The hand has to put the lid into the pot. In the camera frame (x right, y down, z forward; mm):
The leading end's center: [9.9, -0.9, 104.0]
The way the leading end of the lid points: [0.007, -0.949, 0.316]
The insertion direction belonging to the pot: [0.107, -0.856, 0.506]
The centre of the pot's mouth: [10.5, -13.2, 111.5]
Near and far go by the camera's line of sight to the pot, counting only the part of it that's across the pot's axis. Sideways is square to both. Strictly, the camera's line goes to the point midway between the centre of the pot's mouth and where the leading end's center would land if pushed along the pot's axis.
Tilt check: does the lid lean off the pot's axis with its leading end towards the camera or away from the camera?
towards
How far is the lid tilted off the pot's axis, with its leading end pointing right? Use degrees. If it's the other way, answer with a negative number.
-5
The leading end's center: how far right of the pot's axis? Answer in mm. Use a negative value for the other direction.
1.0
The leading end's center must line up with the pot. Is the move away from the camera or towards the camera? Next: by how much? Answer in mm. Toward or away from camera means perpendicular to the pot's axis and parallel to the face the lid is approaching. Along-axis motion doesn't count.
0.2 mm away
